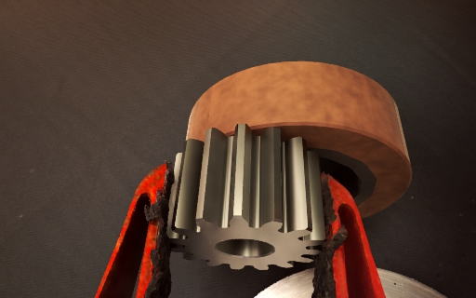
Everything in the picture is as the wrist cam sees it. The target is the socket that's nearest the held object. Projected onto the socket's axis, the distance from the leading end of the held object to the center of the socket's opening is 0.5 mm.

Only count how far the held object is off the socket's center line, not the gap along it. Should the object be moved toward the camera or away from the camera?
away from the camera
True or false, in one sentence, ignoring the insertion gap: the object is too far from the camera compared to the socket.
False, it is not too far from the camera.
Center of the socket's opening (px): [291, 190]
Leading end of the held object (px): [247, 165]
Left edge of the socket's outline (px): [224, 188]
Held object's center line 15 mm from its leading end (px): [246, 212]
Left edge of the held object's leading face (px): [177, 165]
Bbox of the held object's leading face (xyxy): [176, 122, 319, 196]
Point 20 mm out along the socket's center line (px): [292, 249]
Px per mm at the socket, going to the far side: 1.3
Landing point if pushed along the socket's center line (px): [247, 164]
